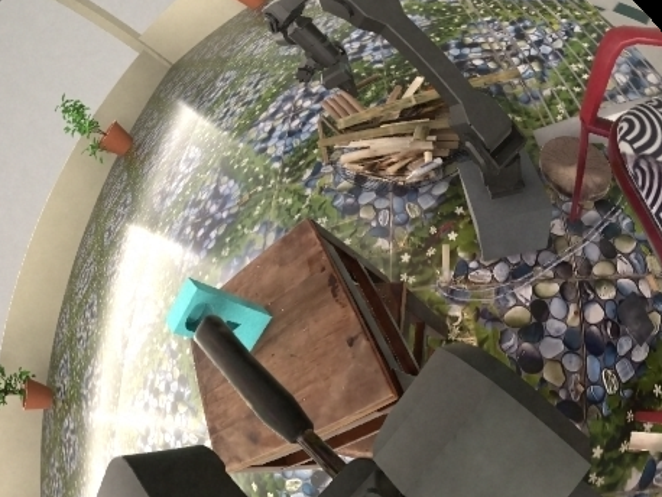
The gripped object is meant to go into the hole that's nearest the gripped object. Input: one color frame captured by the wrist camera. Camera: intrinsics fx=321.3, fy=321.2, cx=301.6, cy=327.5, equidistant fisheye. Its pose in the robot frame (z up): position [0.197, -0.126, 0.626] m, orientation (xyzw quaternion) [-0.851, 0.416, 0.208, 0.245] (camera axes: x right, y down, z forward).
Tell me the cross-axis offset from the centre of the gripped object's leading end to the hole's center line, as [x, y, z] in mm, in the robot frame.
[-2.5, 0.0, -5.3]
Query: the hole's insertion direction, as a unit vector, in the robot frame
[0.00, 1.00, 0.00]
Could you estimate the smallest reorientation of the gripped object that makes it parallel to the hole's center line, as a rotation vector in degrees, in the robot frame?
[-2, 0, -1]
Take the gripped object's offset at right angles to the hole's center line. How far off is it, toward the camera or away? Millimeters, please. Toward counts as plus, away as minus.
+5.9 mm
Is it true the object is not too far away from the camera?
Yes
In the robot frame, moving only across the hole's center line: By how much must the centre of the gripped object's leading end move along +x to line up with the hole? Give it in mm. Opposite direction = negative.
-2.5
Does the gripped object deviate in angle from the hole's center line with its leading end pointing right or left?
left
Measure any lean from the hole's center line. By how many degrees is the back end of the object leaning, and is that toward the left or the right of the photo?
2°, toward the right.
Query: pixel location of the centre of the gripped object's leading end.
(207, 328)
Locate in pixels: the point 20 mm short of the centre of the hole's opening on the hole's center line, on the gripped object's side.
(208, 329)
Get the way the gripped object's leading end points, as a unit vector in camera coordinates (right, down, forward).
[-0.63, -0.53, 0.56]
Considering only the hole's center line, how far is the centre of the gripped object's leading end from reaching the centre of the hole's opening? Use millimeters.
23.9 mm
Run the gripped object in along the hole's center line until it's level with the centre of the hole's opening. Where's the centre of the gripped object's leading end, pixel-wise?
(196, 313)
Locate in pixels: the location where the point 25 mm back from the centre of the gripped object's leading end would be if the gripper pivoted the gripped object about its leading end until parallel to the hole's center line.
(219, 345)
